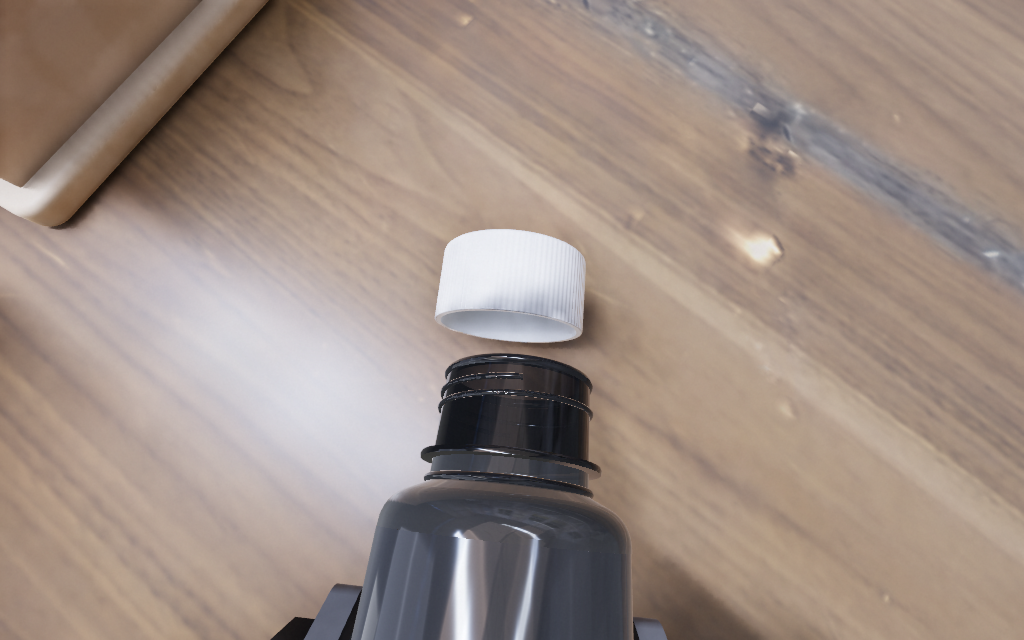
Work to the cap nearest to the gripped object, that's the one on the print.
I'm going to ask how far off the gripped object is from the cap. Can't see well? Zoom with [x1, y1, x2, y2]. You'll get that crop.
[320, 200, 760, 640]
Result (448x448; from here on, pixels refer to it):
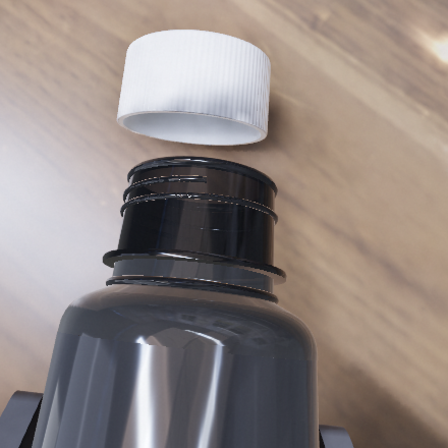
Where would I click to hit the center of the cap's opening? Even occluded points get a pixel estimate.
(191,130)
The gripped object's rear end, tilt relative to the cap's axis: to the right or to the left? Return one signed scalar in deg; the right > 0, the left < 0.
0
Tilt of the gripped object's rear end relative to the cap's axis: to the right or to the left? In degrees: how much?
0°
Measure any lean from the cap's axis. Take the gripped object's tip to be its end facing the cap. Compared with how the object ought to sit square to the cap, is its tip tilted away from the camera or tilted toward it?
Away from the camera
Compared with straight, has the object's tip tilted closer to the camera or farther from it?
Farther from the camera.
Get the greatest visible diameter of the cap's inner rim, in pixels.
139
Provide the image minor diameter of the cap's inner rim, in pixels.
29
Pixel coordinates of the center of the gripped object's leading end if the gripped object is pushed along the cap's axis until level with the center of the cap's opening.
(207,124)
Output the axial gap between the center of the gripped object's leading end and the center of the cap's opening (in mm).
13.3
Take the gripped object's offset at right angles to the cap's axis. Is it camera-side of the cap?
Yes.
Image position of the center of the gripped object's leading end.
(202,183)
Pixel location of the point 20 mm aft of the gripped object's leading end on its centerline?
(192,279)
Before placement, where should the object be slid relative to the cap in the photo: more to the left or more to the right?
It should be slid more to the left.
